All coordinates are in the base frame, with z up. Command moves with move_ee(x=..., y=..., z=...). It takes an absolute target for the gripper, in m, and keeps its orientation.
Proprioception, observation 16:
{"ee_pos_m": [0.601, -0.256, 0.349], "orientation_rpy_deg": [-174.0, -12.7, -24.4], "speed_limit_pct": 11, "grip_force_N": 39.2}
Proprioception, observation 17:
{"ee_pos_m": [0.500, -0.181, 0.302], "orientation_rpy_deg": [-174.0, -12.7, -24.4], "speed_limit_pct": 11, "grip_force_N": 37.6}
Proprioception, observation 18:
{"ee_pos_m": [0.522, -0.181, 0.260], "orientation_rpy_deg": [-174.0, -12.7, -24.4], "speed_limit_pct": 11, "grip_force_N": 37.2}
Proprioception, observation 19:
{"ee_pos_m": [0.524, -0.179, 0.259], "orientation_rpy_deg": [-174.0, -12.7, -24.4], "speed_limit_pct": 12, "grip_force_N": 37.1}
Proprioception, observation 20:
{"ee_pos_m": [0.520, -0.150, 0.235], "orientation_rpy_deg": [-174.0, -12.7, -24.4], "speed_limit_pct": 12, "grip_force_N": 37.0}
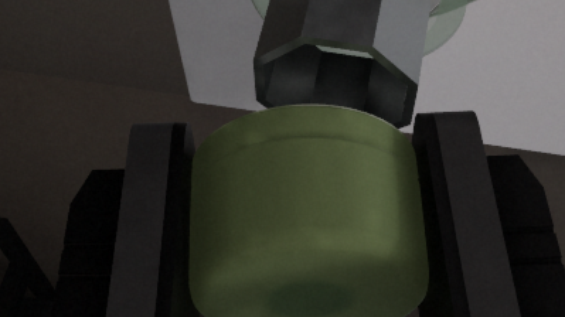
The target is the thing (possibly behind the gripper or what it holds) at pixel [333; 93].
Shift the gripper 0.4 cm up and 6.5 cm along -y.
move_ee(x=0.520, y=-0.215, z=0.239)
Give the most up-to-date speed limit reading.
12%
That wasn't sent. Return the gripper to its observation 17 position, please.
move_ee(x=0.500, y=-0.181, z=0.302)
